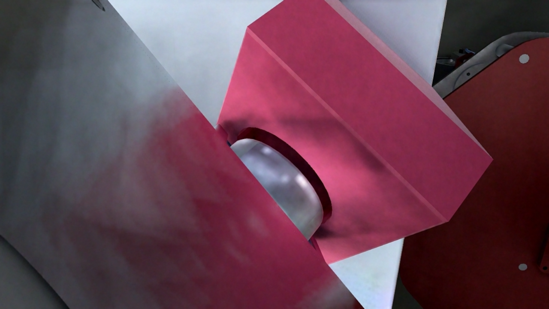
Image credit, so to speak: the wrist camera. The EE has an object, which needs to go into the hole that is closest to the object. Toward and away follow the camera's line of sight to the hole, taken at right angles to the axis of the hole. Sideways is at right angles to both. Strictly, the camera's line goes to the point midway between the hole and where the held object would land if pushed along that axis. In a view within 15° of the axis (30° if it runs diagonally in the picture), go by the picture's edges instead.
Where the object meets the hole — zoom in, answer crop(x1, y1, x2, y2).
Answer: crop(220, 110, 380, 270)
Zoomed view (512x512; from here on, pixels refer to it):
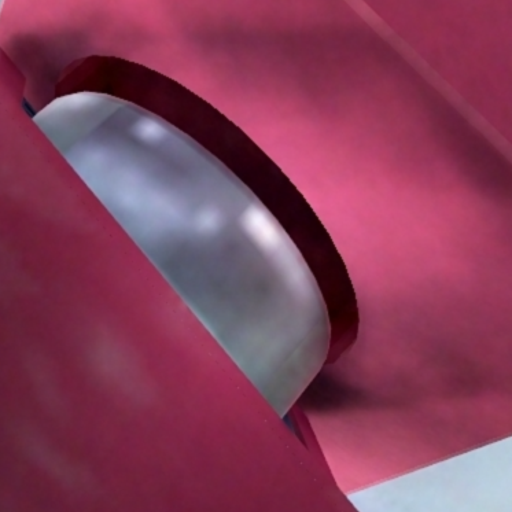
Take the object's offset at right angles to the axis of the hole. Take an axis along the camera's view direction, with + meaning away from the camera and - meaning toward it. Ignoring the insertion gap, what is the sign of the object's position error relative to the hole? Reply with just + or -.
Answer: +
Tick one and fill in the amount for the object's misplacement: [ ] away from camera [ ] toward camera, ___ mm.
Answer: Away from camera, 3 mm
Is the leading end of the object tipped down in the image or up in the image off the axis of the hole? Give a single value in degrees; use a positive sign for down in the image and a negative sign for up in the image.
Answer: -1
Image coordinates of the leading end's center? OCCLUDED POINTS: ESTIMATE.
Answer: (187, 232)
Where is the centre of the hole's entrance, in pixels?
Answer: (198, 216)
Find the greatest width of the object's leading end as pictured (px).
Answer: 371
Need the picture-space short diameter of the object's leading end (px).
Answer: 146
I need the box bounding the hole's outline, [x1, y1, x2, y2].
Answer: [55, 56, 357, 364]
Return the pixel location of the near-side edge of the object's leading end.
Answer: (245, 175)
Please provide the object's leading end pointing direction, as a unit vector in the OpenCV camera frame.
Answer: [0.65, -0.63, 0.42]
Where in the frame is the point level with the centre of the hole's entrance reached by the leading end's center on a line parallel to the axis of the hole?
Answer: (193, 226)
